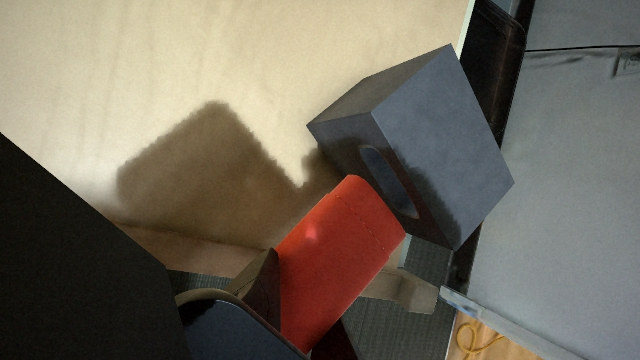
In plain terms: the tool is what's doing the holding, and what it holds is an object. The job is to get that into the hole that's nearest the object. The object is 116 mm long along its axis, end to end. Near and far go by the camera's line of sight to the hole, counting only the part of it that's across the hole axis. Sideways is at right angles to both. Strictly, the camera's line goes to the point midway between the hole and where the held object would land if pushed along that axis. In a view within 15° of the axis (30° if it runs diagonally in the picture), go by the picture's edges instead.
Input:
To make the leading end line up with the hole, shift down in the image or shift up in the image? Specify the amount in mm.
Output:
up, 4.2 mm
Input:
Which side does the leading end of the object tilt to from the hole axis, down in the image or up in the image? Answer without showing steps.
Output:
up
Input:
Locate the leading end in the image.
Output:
(377,205)
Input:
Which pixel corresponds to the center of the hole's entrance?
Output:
(388,182)
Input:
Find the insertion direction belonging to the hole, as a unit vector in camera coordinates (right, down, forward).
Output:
[0.72, -0.64, 0.26]
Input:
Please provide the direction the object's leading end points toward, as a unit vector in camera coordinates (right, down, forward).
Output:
[0.69, -0.68, 0.26]
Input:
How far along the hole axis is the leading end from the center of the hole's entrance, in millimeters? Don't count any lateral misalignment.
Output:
12.8 mm
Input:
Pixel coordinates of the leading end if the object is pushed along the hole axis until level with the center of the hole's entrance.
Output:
(395,188)
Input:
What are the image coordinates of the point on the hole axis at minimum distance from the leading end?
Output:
(370,200)
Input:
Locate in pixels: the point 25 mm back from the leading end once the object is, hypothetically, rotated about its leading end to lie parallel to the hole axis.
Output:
(339,243)
